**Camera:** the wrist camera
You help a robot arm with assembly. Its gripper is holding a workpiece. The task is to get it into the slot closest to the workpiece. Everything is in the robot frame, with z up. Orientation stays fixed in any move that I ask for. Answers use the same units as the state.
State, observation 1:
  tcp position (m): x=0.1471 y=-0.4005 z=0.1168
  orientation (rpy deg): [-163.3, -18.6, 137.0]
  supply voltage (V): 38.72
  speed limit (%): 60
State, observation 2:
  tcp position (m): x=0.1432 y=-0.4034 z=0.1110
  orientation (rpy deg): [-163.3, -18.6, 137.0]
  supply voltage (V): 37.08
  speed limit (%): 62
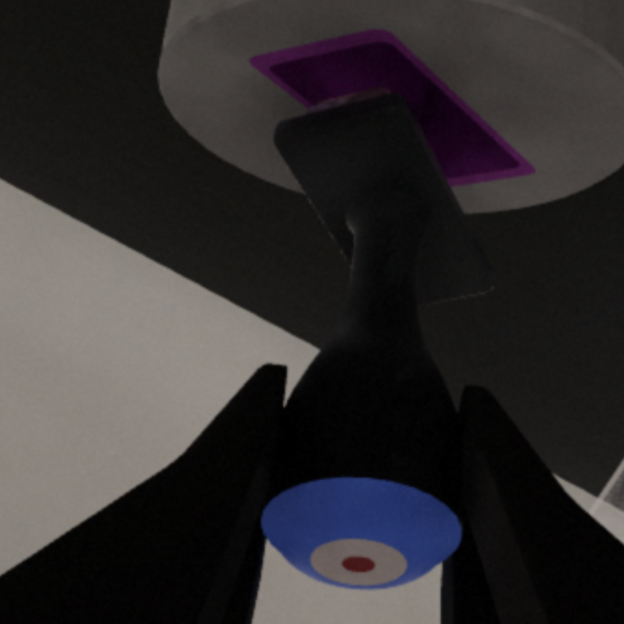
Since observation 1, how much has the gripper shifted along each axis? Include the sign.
x=-0.0039 y=-0.0029 z=-0.0058
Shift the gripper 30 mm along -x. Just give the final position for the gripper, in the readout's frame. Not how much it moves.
x=0.1132 y=-0.4034 z=0.1110
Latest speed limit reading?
62%
